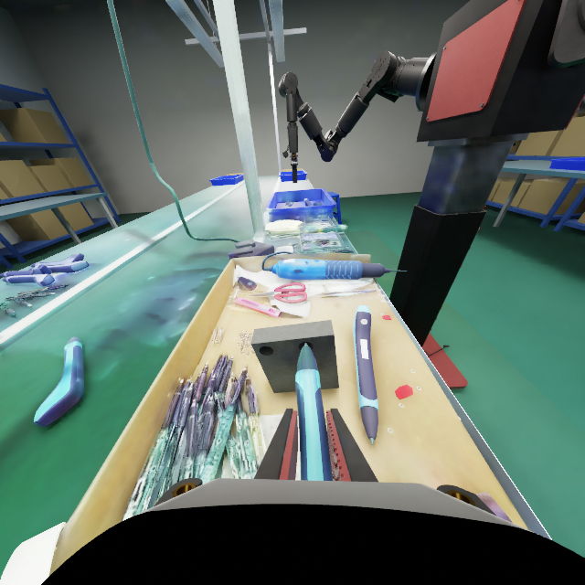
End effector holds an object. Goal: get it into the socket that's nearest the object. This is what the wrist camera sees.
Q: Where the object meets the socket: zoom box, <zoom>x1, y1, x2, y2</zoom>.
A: <zoom>250, 320, 350, 420</zoom>
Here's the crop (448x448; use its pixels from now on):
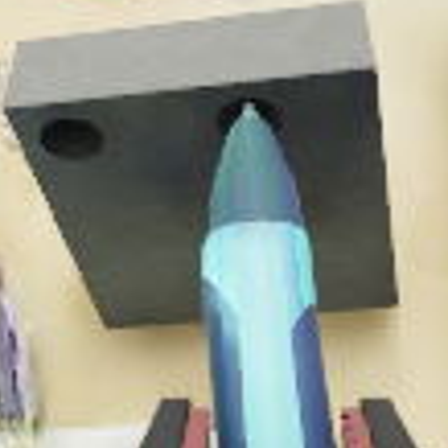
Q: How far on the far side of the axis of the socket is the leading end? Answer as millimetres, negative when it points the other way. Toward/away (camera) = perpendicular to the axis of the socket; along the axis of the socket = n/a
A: -10
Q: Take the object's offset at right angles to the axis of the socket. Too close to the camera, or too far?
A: Too close.
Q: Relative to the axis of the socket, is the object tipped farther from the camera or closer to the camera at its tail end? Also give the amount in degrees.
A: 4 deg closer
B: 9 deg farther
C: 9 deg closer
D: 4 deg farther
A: D
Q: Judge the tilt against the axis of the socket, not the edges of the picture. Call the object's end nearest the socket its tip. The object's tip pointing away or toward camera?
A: toward
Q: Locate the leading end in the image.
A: [248, 104]
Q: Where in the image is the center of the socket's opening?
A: [249, 121]
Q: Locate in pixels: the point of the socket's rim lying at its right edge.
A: [283, 120]
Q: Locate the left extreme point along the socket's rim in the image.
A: [215, 121]
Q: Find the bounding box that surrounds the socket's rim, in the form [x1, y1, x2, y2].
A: [215, 98, 283, 142]
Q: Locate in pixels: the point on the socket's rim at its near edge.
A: [248, 98]
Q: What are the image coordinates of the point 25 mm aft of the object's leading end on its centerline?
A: [253, 216]
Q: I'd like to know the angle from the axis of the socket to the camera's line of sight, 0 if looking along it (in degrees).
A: 51
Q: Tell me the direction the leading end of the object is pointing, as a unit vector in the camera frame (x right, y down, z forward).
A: [0.02, -0.64, 0.77]
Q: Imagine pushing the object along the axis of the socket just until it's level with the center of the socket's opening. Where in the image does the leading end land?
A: [248, 90]
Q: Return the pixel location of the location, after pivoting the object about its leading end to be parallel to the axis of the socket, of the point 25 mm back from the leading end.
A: [253, 210]
